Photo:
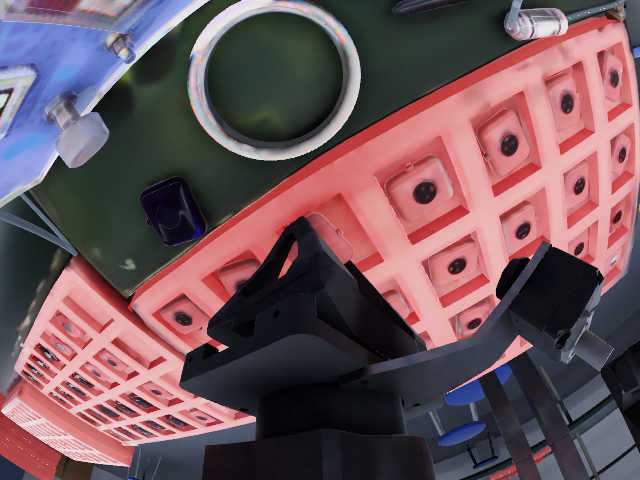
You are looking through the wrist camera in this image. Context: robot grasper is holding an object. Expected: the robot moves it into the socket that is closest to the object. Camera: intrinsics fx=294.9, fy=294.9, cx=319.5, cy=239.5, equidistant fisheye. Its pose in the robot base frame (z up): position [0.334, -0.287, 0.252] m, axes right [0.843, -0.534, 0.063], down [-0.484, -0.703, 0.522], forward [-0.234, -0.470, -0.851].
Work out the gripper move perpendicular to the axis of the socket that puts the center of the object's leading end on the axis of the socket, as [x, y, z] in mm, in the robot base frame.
[7.0, -10.1, 0.0]
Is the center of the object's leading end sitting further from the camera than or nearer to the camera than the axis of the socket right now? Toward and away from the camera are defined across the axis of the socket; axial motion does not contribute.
nearer
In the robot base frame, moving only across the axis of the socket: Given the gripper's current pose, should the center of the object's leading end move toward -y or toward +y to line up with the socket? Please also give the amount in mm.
-y, 10.1 mm
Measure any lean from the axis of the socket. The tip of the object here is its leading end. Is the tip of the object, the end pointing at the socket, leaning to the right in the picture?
No
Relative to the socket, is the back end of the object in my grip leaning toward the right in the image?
Yes
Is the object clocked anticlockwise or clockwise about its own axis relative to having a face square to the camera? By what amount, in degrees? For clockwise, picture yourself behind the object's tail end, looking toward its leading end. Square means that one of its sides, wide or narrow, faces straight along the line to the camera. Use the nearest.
anticlockwise, 30°
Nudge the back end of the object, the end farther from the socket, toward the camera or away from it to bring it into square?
Toward the camera
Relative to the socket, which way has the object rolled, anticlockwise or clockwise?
anticlockwise
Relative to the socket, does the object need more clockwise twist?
Yes.
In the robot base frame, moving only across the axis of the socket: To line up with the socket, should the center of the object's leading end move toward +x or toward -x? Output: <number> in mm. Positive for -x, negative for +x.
-7.0
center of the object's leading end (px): [315, 244]
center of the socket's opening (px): [332, 247]
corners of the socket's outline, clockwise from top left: [274, 231], [340, 191], [384, 261], [325, 292]
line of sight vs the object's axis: 36°
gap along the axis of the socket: 3.9 mm
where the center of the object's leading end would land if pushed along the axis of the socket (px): [315, 241]
